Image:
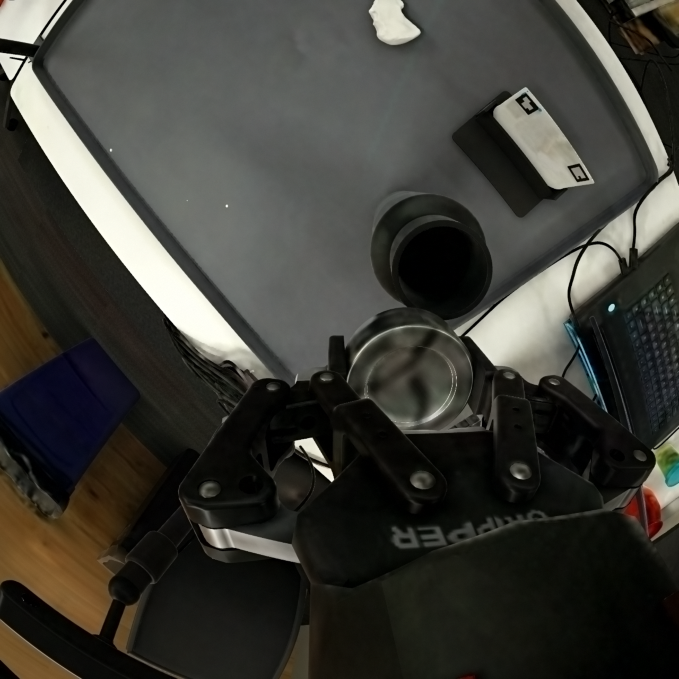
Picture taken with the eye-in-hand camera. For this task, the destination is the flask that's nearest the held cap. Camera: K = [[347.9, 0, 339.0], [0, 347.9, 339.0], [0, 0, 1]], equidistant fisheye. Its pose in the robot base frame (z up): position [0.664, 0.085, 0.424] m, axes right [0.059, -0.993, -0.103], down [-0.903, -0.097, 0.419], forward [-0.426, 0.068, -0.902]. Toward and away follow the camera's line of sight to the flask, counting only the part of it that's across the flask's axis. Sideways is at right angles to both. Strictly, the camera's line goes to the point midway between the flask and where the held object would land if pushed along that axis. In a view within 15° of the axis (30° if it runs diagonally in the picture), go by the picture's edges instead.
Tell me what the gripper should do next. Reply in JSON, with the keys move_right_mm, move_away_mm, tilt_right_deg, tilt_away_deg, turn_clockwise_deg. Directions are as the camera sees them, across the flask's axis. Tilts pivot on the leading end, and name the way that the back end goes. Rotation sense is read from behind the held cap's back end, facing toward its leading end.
{"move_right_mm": 32.1, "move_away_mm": -32.2, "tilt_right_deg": -7, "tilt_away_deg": -1, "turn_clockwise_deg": 0}
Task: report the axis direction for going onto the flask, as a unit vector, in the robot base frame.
[0.00, 0.00, -1.00]
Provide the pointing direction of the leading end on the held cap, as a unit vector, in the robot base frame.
[-0.04, 0.11, -0.99]
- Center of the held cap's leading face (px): [402, 364]
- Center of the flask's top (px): [443, 272]
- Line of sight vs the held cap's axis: 29°
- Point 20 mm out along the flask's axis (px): [452, 283]
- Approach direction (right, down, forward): [0.10, -0.42, 0.90]
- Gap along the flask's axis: 15 mm
